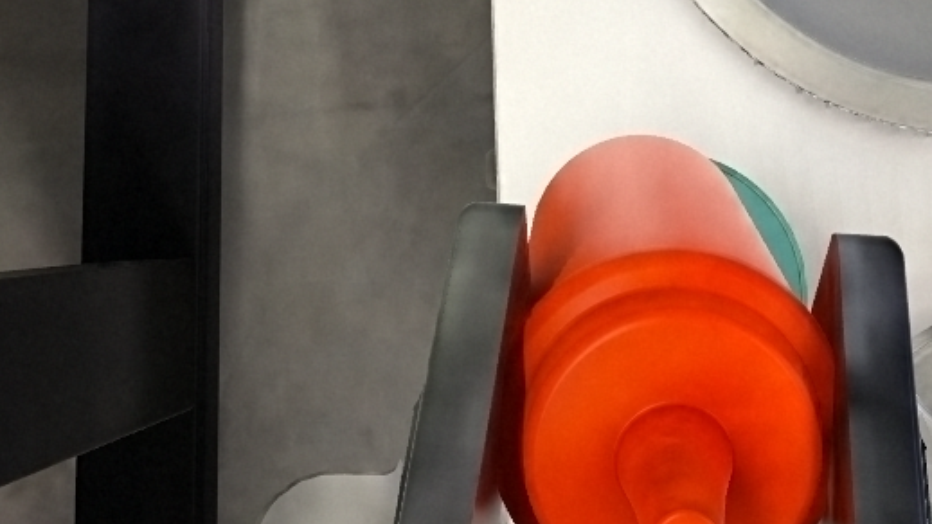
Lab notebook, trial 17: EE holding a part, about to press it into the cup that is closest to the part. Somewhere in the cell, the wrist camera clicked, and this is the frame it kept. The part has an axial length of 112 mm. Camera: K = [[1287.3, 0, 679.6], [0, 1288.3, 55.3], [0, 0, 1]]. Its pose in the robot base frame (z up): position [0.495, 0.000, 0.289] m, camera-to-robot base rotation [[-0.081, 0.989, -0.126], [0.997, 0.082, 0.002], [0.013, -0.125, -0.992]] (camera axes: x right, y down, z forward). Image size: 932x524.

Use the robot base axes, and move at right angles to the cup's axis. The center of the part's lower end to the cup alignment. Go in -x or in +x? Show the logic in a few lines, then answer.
Move right ≈ 3.9 mm, along [-0.08, 1.00, 0.00]
Move down in the image ≈ 9.4 mm, along [1.00, 0.08, 0.00]
x: 3.9 × -0.08 + 9.4 × 1.0 = 9.1 mm
So: +x
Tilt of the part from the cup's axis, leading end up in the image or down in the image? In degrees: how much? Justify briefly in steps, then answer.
Leading end at (639, 240)
50 mm back along its center line: (653, 326)
If it were straight, that would be at (631, 247)
The difference has a component of 80.2 px down in the image
At about 8.2 px/mm, that's 80.2 / 8.2 = 9.8 mm
Its tail end leans asin(9.8 / 50) = 11° that way, so its leading end points up in the image
So: Up, 11 degrees
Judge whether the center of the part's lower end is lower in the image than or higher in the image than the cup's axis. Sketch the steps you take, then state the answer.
Leading end at (639, 240), cup at (663, 295)
Gap along the axis ≈ 8.3 mm
Pushed straight in, it lands at (640, 239)
Its miss has a component of 56.4 px up in the image
Scale that way ≈ 6.02 px/mm
Offset = 56.4 / 6.02 = 9.4 mm
So: Higher
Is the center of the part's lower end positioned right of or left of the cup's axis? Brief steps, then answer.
Leading end at (639, 240), cup at (663, 295)
Gap along the axis ≈ 8.3 mm
Pushed straight in, it lands at (640, 239)
Its miss has a component of 23.4 px left
Scale that way ≈ 5.94 px/mm
Offset = 23.4 / 5.94 = 3.9 mm
So: Left
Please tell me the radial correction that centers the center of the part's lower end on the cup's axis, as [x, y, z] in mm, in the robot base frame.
[9.0, 4.7, 0.0]
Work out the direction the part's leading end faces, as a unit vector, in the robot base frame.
[-0.19, -0.07, -0.98]
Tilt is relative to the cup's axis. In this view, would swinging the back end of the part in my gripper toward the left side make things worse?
No
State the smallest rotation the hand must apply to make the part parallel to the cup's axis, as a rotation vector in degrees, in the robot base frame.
[4, -11, 0]
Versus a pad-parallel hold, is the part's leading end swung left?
Yes
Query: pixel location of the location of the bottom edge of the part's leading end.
(637, 346)
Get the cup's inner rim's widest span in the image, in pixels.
281 px
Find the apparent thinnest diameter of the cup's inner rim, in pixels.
273 px
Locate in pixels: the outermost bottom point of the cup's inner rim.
(663, 438)
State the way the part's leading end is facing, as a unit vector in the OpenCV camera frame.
[-0.07, -0.07, 1.00]
